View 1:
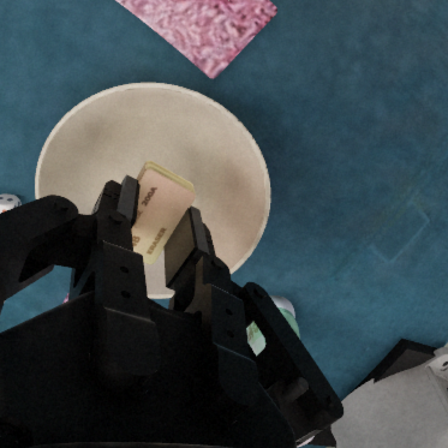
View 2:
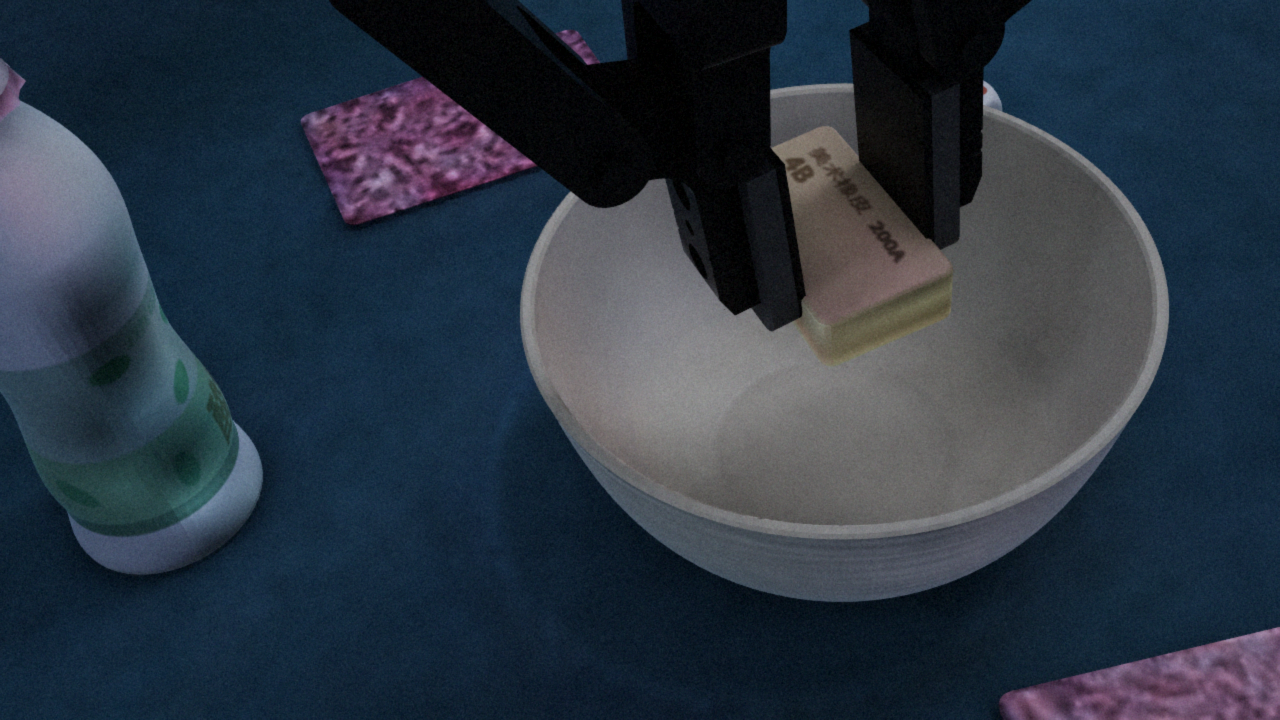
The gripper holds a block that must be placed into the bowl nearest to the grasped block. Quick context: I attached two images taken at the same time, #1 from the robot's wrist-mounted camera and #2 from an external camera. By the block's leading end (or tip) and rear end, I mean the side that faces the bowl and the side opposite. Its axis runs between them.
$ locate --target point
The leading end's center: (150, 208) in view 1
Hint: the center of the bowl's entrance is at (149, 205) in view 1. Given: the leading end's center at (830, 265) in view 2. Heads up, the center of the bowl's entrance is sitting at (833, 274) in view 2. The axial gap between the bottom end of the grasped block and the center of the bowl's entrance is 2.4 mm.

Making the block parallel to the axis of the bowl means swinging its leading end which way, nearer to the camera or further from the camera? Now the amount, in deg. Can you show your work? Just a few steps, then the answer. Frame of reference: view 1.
If it were straight, the block would be seen about 27° from end-on
It's seen about 25° from end-on
Its rear end leans 27 - 25 = 2° nearer to the camera, so its leading end points further from the camera
So: 2° nearer

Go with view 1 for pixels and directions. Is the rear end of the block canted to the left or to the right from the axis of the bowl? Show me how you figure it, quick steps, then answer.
Leading end at (150, 208)
10 mm back along its center line: (150, 217)
If it were straight, that would be at (147, 218)
The difference has a component of 2.2 px to the right
At about 2.23 px/mm, that's 2.2 / 2.23 = 1.0 mm
Its rear end leans asin(1.0 / 10) = 6° that way, so its leading end points to the left
So: Right

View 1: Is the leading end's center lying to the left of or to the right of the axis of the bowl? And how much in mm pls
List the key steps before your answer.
Leading end at (150, 208), bowl at (149, 205)
Gap along the axis ≈ 2.4 mm
Pushed straight in, it lands at (150, 206)
Its miss has a component of 1.2 px to the right
Scale that way ≈ 2.1 px/mm
Offset = 1.2 / 2.1 = 0.6 mm
So: 0.6 mm right
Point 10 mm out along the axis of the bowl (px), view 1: (147, 214)
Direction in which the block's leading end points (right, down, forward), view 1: [0.01, -0.49, 0.87]
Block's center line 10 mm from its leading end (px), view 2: (828, 229)
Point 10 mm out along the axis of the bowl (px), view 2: (833, 233)
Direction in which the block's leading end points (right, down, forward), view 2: [0.15, 0.59, 0.79]
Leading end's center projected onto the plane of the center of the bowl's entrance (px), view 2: (830, 275)
